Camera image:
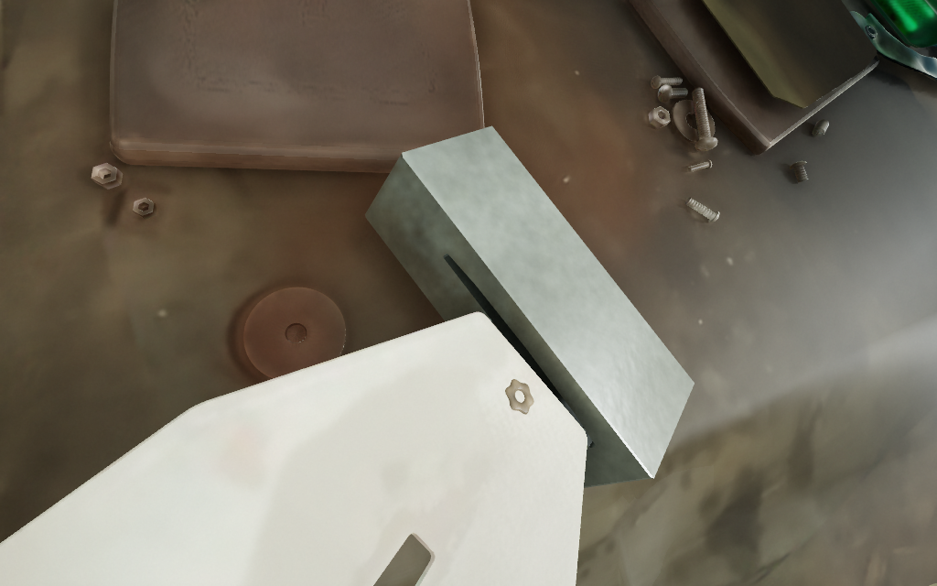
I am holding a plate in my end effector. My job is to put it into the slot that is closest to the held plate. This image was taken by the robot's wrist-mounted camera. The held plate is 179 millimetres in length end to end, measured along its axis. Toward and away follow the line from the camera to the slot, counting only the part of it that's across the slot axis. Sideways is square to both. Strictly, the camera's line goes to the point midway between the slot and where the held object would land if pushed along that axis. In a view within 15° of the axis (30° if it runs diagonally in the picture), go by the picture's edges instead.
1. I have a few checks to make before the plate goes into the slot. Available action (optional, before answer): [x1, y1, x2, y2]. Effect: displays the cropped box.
[240, 26, 800, 586]
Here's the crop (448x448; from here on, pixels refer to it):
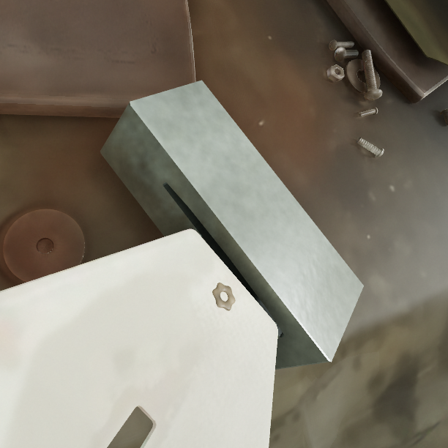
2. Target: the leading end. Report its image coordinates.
(234, 274)
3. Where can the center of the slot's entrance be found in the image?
(224, 258)
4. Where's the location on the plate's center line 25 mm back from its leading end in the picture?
(193, 336)
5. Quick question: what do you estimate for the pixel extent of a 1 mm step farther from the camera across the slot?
2.1
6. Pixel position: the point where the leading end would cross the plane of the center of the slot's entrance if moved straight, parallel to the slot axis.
(241, 265)
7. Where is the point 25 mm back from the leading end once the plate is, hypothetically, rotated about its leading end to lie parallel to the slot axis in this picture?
(183, 329)
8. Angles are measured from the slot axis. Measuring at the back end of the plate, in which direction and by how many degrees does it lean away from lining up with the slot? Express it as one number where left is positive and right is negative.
-7°
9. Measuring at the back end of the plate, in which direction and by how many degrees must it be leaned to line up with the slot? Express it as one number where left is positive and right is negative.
+7°
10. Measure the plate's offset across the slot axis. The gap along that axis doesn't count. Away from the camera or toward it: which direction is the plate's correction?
Away from the camera.
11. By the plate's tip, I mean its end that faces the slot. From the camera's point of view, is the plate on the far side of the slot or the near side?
The near side
